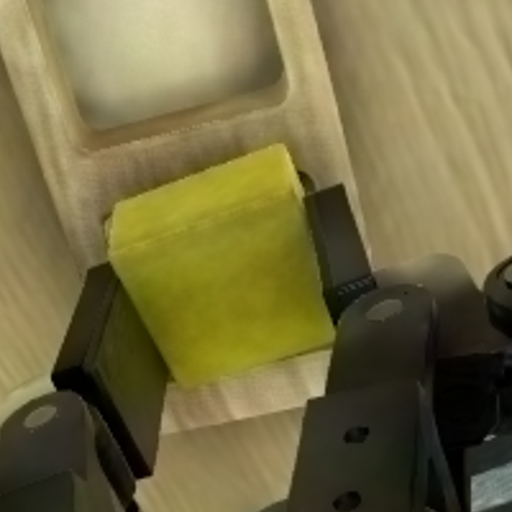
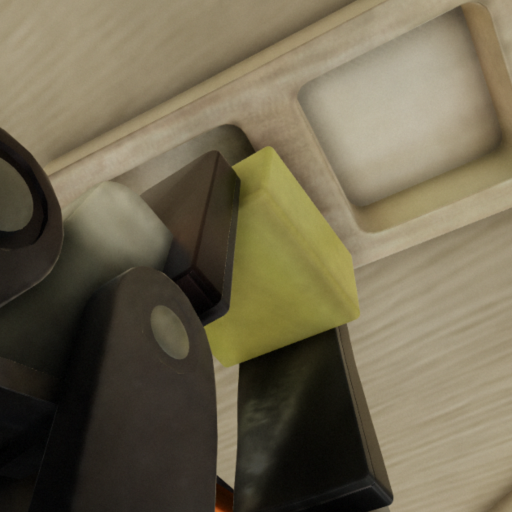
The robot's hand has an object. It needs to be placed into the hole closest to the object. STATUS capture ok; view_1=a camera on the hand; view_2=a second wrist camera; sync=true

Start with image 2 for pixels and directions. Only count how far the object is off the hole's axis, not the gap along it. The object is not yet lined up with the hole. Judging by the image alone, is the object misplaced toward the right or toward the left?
Toward the right
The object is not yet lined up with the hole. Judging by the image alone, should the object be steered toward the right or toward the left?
Toward the left
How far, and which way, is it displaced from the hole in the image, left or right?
10.7 mm right
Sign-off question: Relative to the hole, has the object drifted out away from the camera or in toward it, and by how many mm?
In toward the camera, 3.9 mm
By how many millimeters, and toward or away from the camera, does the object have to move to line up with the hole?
3.9 mm away from the camera.
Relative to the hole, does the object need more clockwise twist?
Yes.
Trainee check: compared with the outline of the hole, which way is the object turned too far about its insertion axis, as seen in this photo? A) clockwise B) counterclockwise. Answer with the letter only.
B
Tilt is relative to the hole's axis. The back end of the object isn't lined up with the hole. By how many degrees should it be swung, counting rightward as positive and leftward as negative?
+5.2°
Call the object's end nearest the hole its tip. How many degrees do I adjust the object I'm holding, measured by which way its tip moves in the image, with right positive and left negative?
-5.2°
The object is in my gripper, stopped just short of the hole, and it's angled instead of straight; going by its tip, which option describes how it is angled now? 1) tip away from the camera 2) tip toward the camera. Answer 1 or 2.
2
